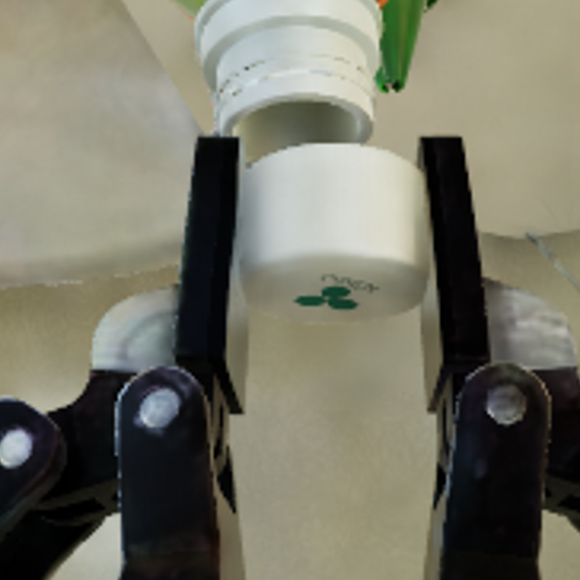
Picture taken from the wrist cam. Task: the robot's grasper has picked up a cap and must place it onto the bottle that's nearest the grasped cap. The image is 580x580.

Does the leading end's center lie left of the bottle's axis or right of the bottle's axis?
Right
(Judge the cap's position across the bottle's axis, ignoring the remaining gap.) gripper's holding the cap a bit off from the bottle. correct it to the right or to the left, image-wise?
to the left
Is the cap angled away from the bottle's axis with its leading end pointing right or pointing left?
Right
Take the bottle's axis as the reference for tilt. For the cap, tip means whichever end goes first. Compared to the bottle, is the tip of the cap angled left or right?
Right.
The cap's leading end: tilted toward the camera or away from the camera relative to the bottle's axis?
Away
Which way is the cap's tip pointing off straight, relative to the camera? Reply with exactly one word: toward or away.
away
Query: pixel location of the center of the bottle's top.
[296, 135]
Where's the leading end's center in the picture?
[333, 190]
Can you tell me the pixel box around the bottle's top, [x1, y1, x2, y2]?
[219, 93, 373, 171]
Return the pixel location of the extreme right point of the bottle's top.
[374, 128]
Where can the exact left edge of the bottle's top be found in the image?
[219, 142]
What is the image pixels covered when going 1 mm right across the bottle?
6.2
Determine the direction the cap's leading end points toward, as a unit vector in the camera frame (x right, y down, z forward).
[0.02, -0.88, 0.47]
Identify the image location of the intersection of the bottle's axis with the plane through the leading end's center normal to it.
[301, 191]
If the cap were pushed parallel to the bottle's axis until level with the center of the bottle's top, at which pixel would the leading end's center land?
[327, 133]
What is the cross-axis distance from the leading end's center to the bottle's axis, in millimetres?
5
